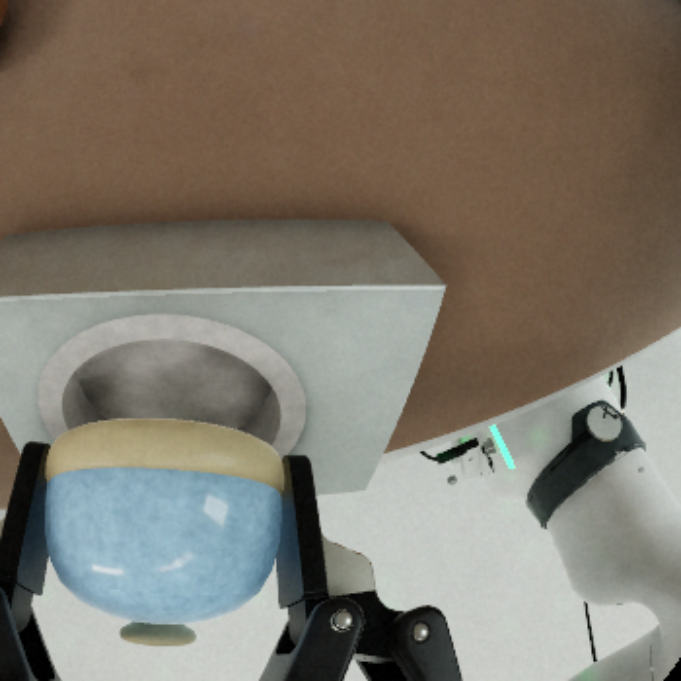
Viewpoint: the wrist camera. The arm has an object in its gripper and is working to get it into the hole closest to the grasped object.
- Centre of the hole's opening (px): [170, 426]
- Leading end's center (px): [165, 460]
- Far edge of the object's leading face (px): [162, 486]
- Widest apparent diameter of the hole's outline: 220 px
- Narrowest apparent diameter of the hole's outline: 143 px
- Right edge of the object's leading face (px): [274, 463]
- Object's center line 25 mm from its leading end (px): [161, 547]
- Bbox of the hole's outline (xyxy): [61, 339, 280, 483]
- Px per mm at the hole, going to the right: 3.3
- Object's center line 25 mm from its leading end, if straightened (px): [159, 540]
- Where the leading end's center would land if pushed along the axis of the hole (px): [168, 426]
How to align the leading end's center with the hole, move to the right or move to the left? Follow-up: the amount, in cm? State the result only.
0.04 cm right
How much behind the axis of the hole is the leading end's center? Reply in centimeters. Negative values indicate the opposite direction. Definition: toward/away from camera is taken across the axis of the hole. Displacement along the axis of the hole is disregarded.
0.02
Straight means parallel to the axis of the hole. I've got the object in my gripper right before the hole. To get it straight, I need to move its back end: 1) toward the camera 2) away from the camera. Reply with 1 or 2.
1
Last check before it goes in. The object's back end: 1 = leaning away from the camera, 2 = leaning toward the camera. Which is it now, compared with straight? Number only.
1
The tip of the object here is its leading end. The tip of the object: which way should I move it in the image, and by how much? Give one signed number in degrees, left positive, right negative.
-2°
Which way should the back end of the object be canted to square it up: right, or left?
It should be canted left.
